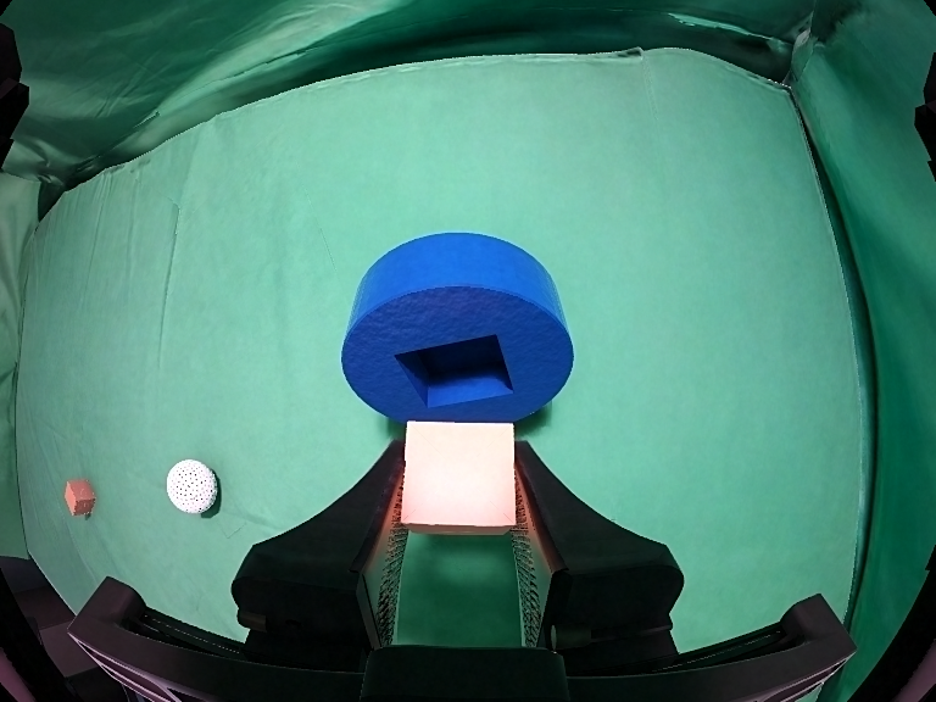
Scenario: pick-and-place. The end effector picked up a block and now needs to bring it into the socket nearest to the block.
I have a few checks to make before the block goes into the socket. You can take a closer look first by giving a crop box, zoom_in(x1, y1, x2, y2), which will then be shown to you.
zoom_in(260, 270, 580, 590)
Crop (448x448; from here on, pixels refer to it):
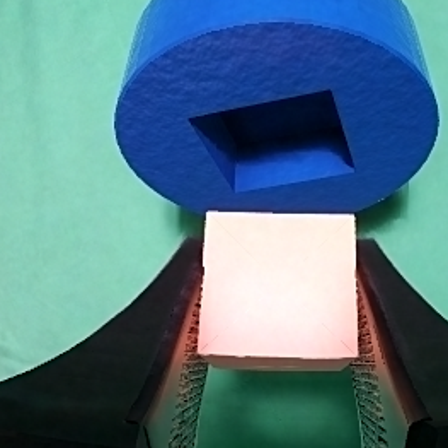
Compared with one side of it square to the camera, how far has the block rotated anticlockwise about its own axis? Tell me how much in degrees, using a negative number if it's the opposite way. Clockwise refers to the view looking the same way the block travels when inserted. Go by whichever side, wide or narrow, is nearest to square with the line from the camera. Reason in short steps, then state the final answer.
Across its leading end, its midline runs from [213, 234] to [346, 237]
Square to the camera, that would run from [213, 234] to [346, 237]
So it's rolled about 0°
Answer: 0
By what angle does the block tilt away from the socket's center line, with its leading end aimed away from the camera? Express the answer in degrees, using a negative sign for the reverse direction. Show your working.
Leading end at [280, 236]
20 mm back along its center line: [278, 322]
If it were straight, that would be at [281, 318]
The difference has a component of 5.0 px further from the camera
At about 1.54 px/mm, that's 5.0 / 1.54 = 3.2 mm
Its back end leans asin(3.2 / 20) = 9° that way, so its leading end points nearer to the camera
Answer: -9
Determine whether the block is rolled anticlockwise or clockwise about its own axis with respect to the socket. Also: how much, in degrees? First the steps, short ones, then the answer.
Across its leading end, its midline runs from [213, 234] to [346, 237]
Matched to the socket, that would run from [218, 240] to [346, 230]
So it's rolled about 16° clockwise
Answer: 16° clockwise
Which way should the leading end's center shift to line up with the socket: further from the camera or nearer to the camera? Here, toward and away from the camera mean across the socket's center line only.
further
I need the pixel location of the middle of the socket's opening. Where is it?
[277, 147]
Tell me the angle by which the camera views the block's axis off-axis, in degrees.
71
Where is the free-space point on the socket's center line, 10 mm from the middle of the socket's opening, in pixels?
[277, 178]
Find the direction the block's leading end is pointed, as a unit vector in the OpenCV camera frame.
[0.01, -0.85, 0.52]
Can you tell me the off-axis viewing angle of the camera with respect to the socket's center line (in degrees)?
53
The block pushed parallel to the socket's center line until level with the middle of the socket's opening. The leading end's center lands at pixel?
[278, 139]
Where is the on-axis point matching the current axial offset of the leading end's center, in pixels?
[278, 242]
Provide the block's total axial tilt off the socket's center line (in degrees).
10
